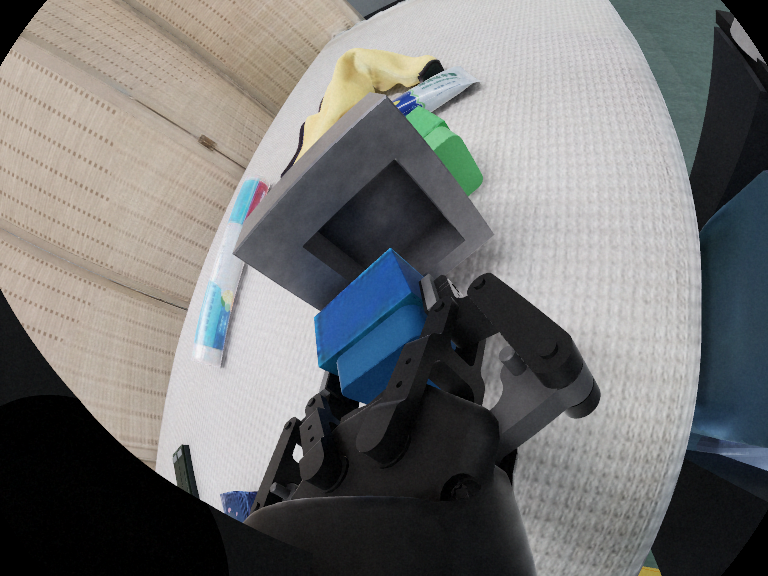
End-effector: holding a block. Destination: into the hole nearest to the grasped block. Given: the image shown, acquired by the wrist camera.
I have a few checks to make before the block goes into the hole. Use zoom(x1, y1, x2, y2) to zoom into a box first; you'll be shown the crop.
zoom(110, 30, 520, 440)
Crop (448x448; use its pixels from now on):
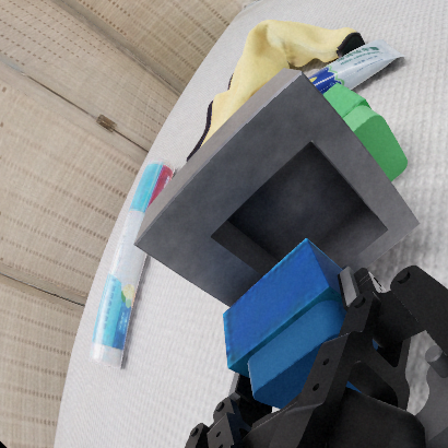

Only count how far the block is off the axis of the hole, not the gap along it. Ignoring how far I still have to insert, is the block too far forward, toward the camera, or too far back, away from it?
It's too far back.

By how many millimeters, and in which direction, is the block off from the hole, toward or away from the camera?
42.4 mm away from the camera

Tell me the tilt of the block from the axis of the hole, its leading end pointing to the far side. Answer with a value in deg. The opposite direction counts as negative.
0

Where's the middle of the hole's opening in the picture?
(304, 231)

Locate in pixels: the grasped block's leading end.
(301, 305)

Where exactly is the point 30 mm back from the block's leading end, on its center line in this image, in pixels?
(315, 345)

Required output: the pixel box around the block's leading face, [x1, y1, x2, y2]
[222, 237, 373, 355]

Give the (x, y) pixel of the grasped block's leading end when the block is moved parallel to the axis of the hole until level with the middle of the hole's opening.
(300, 301)

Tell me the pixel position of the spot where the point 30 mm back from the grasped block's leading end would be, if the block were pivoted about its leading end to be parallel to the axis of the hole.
(315, 345)

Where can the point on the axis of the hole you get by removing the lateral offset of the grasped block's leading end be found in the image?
(306, 236)
